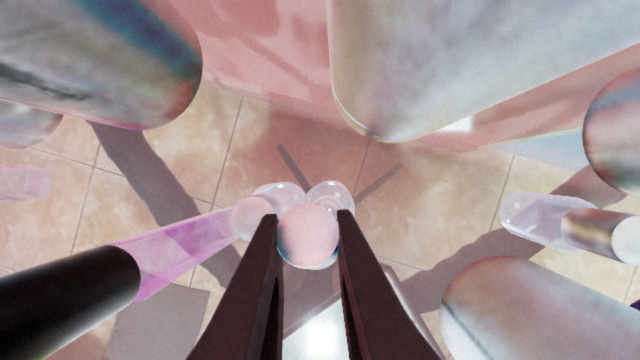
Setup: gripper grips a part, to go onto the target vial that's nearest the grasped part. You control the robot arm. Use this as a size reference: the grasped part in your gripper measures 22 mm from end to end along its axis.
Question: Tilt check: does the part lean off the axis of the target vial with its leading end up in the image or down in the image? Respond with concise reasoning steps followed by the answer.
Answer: Leading end at [315, 243]
20 mm back along its center line: [307, 234]
If it were straight, that would be at [309, 262]
The difference has a component of 26.2 px up in the image
At about 3.87 px/mm, that's 26.2 / 3.87 = 6.8 mm
Its rear end leans asin(6.8 / 20) = 20° that way, so its leading end points down in the image
Answer: Down

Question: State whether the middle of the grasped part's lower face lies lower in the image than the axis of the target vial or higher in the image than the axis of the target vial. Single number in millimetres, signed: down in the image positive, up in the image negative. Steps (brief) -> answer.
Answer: Leading end at [315, 243], target vial at [326, 215]
Gap along the axis ≈ 16.9 mm
Pushed straight on, it lands at [319, 232]
Its miss has a component of 16.7 px down in the image
Scale that way ≈ 2.62 px/mm
Offset = 16.7 / 2.62 = 6.4 mm
Answer: 6.4

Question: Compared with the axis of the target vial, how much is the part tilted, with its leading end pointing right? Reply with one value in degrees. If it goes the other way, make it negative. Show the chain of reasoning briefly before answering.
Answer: Leading end at [315, 243]
20 mm back along its center line: [307, 234]
If it were straight, that would be at [309, 262]
The difference has a component of 2.7 px left
At about 3.89 px/mm, that's 2.7 / 3.89 = 0.7 mm
Its rear end leans asin(0.7 / 20) = 2° that way, so its leading end points right
Answer: 2

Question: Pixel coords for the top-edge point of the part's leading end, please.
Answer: [316, 217]

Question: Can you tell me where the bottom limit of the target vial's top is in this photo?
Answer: [326, 231]

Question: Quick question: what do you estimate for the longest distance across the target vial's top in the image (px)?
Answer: 33 px

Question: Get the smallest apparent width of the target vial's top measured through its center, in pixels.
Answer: 31 px

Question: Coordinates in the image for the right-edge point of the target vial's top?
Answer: [343, 215]

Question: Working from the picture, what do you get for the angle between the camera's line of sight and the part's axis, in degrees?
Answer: 9°

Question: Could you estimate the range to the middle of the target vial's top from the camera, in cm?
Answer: 11.2 cm

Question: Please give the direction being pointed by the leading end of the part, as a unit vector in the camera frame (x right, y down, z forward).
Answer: [0.09, 0.31, 0.95]

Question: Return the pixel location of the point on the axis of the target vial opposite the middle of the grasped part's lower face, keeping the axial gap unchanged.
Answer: [324, 223]
